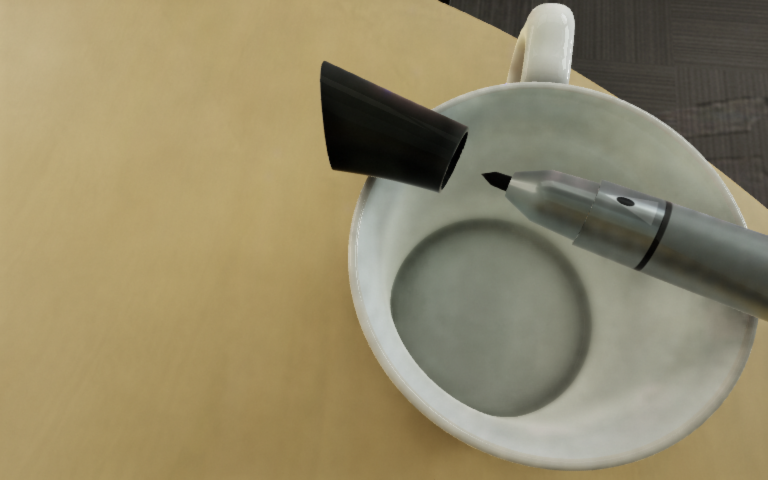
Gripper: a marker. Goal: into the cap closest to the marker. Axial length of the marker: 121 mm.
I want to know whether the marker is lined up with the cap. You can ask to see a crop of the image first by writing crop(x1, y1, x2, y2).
crop(420, 80, 620, 280)
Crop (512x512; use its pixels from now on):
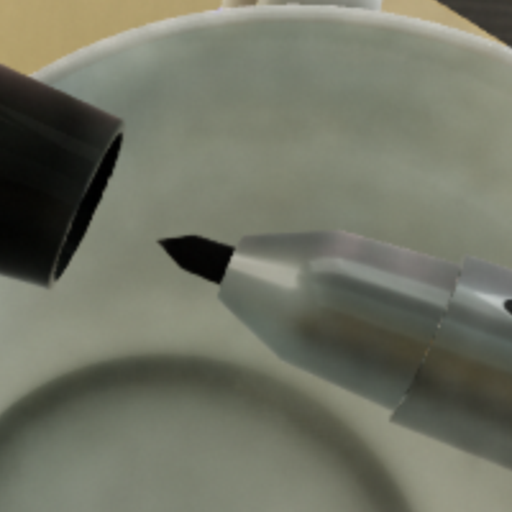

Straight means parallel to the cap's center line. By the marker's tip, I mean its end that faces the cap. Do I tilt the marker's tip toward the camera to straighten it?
Yes.

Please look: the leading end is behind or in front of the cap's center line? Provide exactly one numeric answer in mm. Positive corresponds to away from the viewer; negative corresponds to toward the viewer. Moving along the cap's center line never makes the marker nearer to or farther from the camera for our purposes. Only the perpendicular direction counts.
1.7

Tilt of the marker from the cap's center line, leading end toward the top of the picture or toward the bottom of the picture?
Down

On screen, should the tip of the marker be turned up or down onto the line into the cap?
up
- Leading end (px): [155, 240]
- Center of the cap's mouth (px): [87, 207]
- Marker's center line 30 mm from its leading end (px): [499, 366]
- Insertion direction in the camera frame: [-0.88, -0.44, 0.17]
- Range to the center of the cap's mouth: 11.0 cm
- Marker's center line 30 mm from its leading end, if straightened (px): [482, 385]
